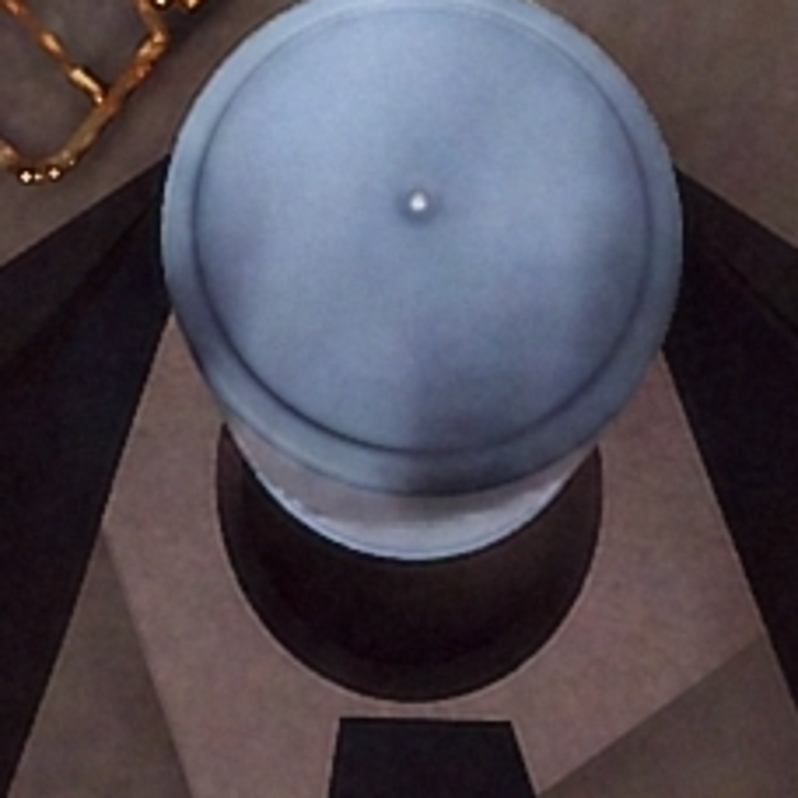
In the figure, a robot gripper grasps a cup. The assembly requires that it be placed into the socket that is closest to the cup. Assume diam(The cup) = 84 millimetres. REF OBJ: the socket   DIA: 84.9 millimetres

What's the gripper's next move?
Shift the cup 0.7 mm to the left and 25.2 mm toward the bottom of the picture. Then push it straight in.
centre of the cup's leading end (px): (409, 330)
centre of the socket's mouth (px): (407, 462)
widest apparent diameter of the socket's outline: 437 px
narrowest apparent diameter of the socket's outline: 386 px
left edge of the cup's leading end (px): (217, 331)
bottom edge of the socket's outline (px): (412, 702)
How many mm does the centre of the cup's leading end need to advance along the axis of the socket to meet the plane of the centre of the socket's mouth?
Can't tell exactly when looking along the axis: roughly 2 to 25 mm. A look from the side would help.
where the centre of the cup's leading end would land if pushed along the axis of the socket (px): (408, 341)
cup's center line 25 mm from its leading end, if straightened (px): (411, 312)
